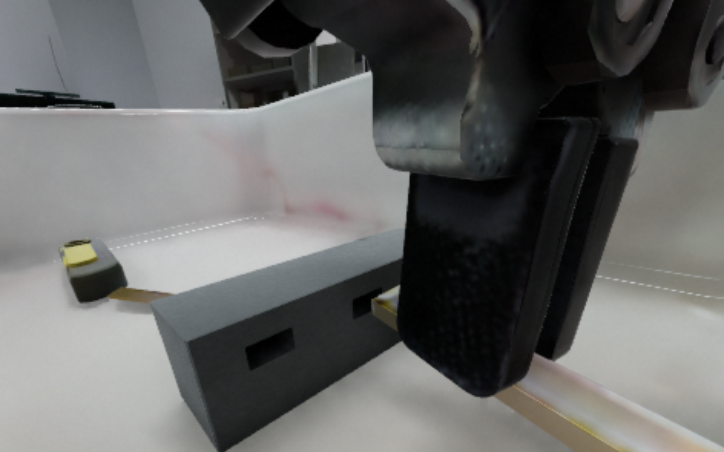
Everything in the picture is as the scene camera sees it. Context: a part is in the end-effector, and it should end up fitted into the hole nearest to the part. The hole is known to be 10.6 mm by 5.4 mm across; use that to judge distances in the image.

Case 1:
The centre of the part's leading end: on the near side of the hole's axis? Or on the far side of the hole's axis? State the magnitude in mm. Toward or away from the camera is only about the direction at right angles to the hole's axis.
Far side, 0.3 mm

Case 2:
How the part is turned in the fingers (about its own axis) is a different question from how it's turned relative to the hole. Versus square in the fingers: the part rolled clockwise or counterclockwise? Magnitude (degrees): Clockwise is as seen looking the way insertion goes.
Counterclockwise, 11°

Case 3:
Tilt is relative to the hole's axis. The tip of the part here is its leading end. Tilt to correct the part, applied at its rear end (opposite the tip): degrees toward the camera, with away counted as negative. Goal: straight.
-6°

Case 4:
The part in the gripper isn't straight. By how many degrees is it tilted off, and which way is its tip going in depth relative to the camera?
6°, tip away from the camera

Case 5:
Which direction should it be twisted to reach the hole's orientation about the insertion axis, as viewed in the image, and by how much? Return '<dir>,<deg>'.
clockwise,8

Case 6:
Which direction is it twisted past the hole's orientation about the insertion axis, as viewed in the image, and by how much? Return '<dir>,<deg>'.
counterclockwise,8

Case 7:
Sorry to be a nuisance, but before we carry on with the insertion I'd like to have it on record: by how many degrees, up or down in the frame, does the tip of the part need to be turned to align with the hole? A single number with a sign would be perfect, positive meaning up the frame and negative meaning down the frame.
-8°

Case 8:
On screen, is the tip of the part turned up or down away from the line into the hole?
up

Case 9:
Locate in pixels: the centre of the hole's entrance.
(368, 302)

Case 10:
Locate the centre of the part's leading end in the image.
(386, 298)

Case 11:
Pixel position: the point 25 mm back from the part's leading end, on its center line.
(475, 349)

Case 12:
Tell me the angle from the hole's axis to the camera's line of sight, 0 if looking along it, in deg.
51°

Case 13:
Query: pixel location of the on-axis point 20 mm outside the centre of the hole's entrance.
(438, 329)

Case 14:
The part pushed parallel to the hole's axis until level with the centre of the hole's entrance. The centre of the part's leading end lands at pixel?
(372, 293)

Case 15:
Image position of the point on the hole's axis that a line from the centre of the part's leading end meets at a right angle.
(381, 307)
